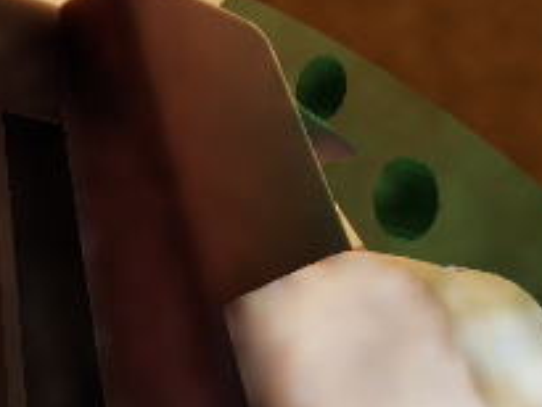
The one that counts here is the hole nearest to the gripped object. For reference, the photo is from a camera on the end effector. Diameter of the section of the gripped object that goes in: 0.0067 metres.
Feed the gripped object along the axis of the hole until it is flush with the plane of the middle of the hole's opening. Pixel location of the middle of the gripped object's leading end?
(393, 165)
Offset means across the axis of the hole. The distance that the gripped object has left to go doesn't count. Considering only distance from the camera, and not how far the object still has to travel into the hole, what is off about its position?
It is too far from the camera
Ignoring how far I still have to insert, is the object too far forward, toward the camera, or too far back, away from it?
It's too far back.
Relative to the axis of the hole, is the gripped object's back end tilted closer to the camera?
Yes
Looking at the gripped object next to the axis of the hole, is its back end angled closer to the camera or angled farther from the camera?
Closer
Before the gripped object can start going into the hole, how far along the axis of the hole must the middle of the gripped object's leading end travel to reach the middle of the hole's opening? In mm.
9.0 mm
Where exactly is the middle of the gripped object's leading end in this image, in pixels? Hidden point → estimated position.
(350, 152)
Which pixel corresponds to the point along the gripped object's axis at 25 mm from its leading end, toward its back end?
(222, 113)
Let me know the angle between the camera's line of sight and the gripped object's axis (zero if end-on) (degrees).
32
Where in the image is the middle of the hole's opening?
(405, 197)
